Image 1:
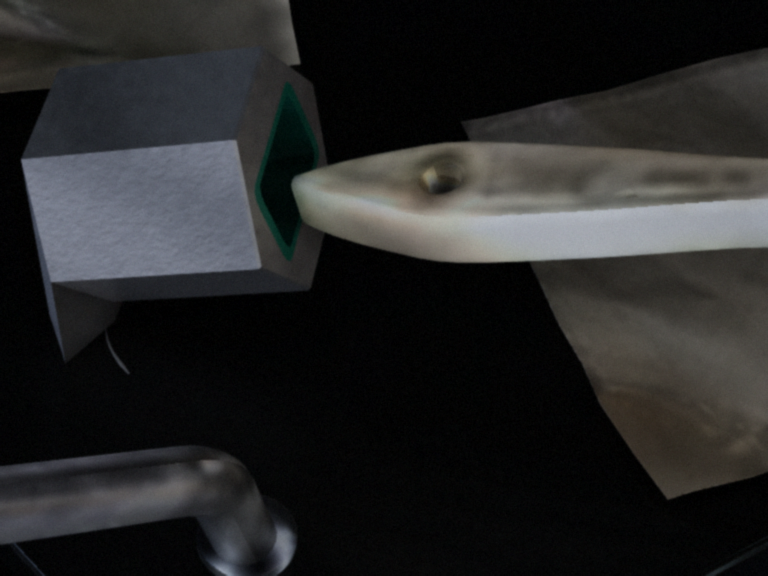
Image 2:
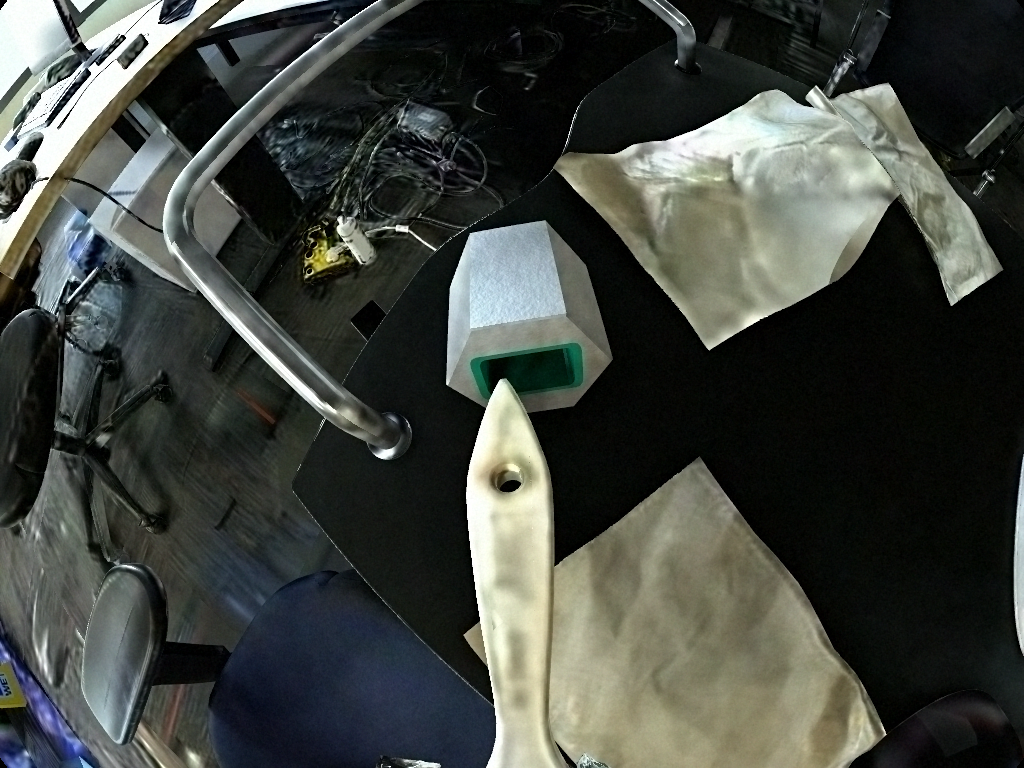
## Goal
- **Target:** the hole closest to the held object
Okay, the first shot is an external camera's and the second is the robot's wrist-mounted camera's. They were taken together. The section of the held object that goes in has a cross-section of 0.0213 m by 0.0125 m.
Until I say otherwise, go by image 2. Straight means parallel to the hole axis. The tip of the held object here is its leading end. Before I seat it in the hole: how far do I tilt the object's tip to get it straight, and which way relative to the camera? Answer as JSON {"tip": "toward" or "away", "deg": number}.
{"tip": "away", "deg": 4.8}
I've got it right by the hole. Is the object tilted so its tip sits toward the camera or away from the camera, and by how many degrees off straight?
Tip toward the camera, 4.8°
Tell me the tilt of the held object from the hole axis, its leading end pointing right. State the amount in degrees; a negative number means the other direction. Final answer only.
0.9
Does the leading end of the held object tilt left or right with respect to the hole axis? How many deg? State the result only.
right, 0.9°
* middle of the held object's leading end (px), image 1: (297, 200)
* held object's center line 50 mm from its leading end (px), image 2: (516, 565)
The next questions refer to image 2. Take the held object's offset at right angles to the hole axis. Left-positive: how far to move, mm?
-7 mm
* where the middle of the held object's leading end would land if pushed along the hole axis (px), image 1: (282, 201)
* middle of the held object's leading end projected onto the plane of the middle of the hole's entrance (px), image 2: (504, 378)
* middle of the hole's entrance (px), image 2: (529, 373)
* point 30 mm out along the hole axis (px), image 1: (437, 158)
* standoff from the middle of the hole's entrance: 3 mm
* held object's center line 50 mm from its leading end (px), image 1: (558, 200)
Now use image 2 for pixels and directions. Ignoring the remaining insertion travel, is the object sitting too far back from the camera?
Yes.
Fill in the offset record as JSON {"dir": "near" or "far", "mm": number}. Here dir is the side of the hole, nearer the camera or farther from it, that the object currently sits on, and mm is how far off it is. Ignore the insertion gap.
{"dir": "far", "mm": 1}
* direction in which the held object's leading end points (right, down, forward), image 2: [-0.06, -0.85, 0.52]
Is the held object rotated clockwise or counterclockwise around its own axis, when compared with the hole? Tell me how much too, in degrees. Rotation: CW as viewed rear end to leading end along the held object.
clockwise, 3.1°
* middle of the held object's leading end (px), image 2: (505, 387)
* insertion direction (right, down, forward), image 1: [-0.94, 0.05, 0.33]
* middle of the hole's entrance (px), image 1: (288, 171)
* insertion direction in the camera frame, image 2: [-0.07, -0.80, 0.59]
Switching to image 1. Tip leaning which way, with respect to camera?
Toward the camera.
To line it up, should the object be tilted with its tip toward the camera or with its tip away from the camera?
Tilt it 2.4° with its tip away from the camera.
